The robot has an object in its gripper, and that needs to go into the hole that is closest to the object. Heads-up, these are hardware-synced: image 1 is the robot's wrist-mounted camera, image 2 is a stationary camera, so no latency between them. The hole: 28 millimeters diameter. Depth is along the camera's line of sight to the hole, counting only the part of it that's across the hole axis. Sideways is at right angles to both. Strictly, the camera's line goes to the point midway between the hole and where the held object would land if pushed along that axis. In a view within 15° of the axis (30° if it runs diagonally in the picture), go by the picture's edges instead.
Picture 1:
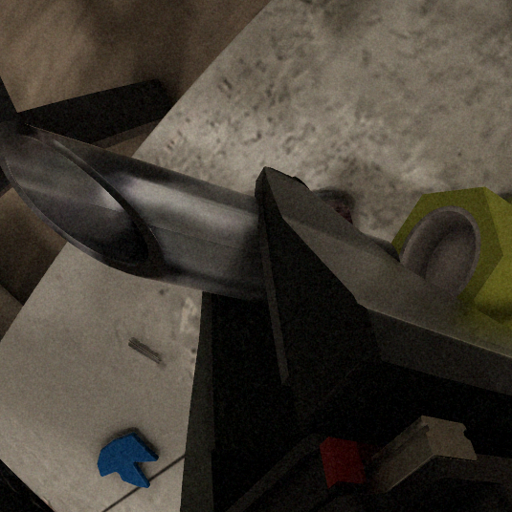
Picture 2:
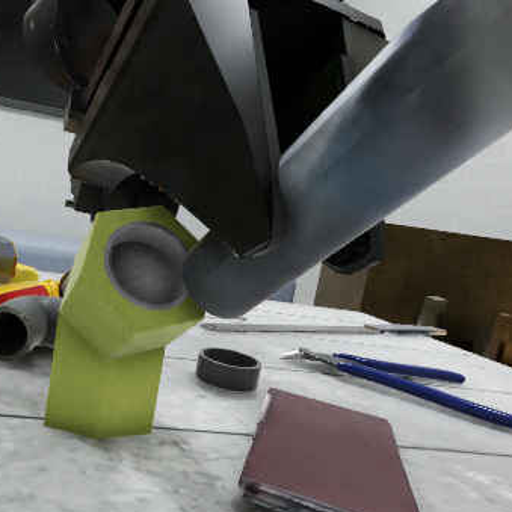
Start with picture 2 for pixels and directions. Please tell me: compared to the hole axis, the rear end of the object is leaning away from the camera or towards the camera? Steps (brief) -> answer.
If it were straight, the object would be seen about 38° from end-on
It's seen about 44° from end-on
Its rear end leans 44 - 38 = 6° away from the camera, so its leading end points towards the camera
Answer: Away
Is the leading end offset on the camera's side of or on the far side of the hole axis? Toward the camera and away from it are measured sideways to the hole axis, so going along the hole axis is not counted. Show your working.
Picture 2: leading end at (217, 281), hole at (151, 263)
Picture 1: leading end at (370, 280), hole at (436, 256)
Let g be the gap along the axis, d the offset away from picture 2's camera, and s the offset downward in picture 2
s ≈ 18.6 mm
In picture 2 it looks 9.3 mm out along the axis: 0.56 g + 0.82 d - 0.09 s = 9.3
In picture 1 it looks 14.2 mm out along the axis: 0.73 g - 0.22 d + 0.65 s = 14.2
Solving: g = 5.7 mm, d = 9.5 mm
Answer: Far side
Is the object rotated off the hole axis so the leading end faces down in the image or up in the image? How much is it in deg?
0 degrees
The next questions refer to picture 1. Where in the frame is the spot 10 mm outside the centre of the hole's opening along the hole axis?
(412, 244)
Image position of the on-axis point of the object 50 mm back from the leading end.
(220, 241)
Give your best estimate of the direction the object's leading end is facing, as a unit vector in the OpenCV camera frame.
[0.71, 0.21, 0.68]
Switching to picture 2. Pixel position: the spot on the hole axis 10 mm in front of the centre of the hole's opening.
(163, 249)
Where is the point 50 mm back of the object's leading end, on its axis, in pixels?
(335, 181)
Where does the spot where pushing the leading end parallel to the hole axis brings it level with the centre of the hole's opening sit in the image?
(209, 288)
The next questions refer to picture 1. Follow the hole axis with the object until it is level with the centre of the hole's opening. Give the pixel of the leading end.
(384, 286)
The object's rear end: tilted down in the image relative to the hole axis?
Yes
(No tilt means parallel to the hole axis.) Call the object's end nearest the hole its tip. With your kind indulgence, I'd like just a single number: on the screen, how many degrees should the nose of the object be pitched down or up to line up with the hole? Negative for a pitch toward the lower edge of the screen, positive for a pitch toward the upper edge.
-6°
